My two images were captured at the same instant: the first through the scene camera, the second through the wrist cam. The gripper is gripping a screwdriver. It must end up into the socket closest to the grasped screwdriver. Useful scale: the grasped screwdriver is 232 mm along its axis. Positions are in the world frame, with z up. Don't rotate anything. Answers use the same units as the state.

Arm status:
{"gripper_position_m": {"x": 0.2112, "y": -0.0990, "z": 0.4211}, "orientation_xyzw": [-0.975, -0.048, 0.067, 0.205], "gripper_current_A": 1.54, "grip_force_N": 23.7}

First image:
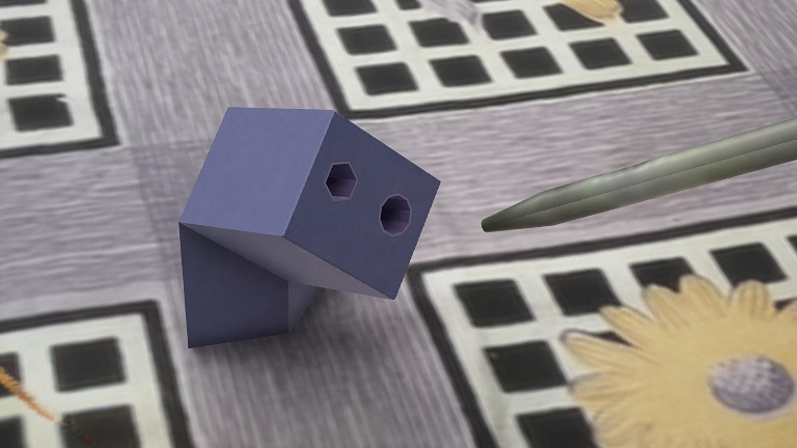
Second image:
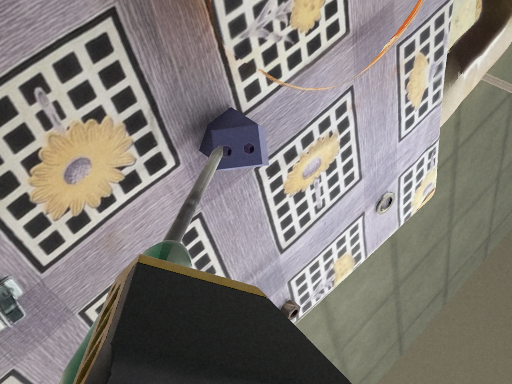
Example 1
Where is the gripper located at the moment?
{"x": 0.2112, "y": -0.0990, "z": 0.4211}

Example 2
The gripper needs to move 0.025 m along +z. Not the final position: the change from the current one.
{"x": 0.0000, "y": 0.0000, "z": 0.0250}
